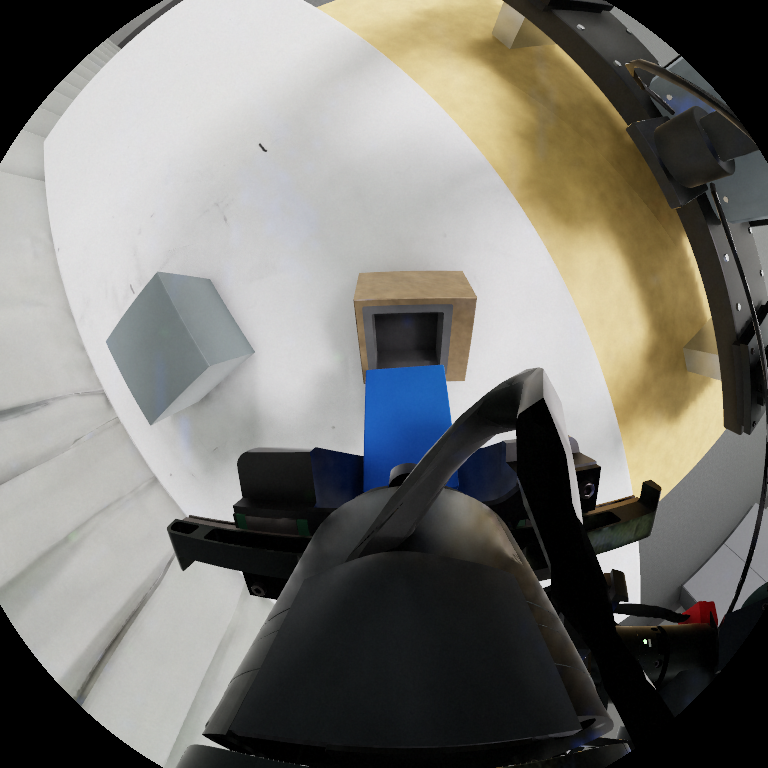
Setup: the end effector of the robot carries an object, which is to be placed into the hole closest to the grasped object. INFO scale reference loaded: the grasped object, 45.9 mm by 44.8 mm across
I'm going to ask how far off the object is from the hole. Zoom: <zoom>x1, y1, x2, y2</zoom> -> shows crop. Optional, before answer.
<zoom>250, 250, 530, 530</zoom>
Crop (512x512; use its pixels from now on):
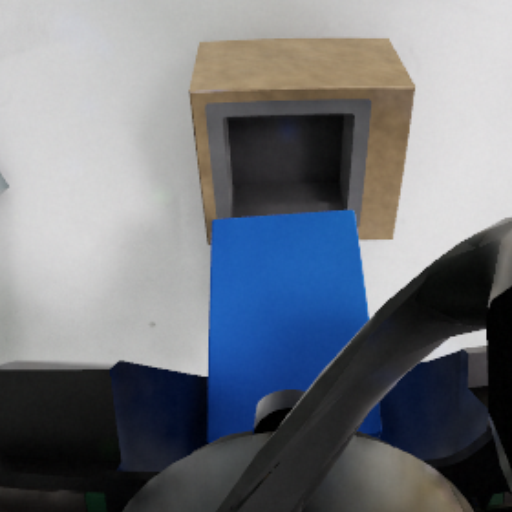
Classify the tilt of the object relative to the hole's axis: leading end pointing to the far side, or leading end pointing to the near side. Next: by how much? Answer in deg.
14° to the near side
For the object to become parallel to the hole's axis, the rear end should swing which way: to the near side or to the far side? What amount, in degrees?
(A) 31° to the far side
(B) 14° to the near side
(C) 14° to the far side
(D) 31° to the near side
B
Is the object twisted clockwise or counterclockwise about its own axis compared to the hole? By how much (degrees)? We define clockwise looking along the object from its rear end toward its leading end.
4° counterclockwise
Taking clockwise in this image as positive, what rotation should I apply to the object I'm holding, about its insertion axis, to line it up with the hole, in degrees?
+4°
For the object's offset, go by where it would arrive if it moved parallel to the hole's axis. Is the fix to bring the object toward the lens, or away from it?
Toward the lens, 13.8 mm.
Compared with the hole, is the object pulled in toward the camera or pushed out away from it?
Pushed out
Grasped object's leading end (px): [286, 253]
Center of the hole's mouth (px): [289, 170]
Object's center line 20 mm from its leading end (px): [289, 305]
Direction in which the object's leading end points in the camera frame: [-0.01, -0.83, 0.55]
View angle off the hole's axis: 35°
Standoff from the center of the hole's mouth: 29.3 mm
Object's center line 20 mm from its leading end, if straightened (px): [289, 296]
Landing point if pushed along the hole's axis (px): [282, 200]
